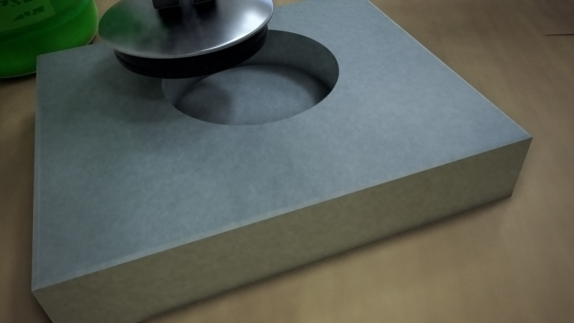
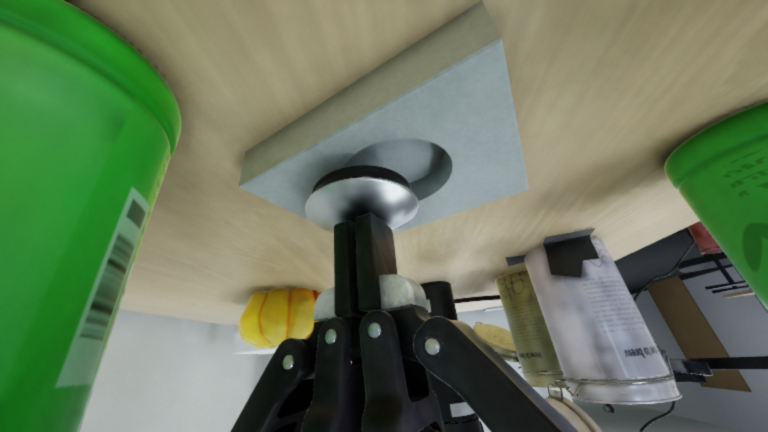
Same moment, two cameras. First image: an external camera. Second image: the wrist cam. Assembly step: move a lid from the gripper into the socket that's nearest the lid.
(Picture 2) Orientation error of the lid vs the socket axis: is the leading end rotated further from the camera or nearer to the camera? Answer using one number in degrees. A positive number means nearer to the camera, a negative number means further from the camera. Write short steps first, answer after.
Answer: If it were straight, the lid would be seen about 58° from end-on
It's seen about 57° from end-on
Its tail end leans 58 - 57 = 1° nearer to the camera, so its leading end points further from the camera
Answer: -1
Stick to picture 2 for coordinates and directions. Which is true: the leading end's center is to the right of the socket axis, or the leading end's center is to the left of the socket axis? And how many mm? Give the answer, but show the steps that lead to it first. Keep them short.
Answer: Leading end at [362, 196], socket at [396, 178]
Gap along the axis ≈ 9.5 mm
Pushed straight in, it lands at [361, 180]
Its miss has a component of 35.4 px to the left
Scale that way ≈ 2.05 px/mm
Offset = 35.4 / 2.05 = 17.3 mm
Answer: left, 17.3 mm
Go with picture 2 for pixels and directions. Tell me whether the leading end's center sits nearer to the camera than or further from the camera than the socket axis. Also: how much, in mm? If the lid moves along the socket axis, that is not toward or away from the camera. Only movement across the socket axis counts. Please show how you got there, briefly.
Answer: Picture 2: leading end at [362, 196], socket at [396, 178]
Picture 1: leading end at [192, 39], socket at [250, 71]
Let g be the gap along the axis, d the offset away from picture 2's camera, and s the offset to the right in picture 2
s ≈ -17.3 mm
In picture 2 it looks 5.9 mm out along the axis: 0.81 g + 0.58 d + 0.05 s = 5.9
In picture 1 it looks 11.2 mm out along the axis: 0.85 g - 0.5 d - 0.13 s = 11.2
Solving: g = 9.5 mm, d = -1.7 mm
Answer: nearer, 1.7 mm
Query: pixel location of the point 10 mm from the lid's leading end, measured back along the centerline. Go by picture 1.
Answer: [186, 7]
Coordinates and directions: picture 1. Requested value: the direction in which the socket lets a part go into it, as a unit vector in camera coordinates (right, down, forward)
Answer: [0.05, 0.74, 0.67]
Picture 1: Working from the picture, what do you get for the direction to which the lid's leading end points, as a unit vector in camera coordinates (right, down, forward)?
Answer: [0.06, 0.75, 0.66]
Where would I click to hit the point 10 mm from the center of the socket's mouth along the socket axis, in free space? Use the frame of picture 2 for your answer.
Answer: [399, 195]
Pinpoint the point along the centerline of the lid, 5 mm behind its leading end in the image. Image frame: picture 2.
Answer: [362, 205]
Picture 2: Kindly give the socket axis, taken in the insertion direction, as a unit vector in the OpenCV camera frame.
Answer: [-0.10, -0.88, 0.47]
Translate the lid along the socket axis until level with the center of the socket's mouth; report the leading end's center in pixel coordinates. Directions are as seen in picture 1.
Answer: [197, 66]
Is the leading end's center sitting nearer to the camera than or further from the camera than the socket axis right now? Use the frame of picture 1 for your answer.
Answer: further
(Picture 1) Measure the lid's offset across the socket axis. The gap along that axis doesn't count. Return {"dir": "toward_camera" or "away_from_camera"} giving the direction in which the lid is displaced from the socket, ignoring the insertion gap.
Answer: {"dir": "away_from_camera"}
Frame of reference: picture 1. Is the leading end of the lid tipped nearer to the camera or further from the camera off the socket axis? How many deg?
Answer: nearer, 1 degree
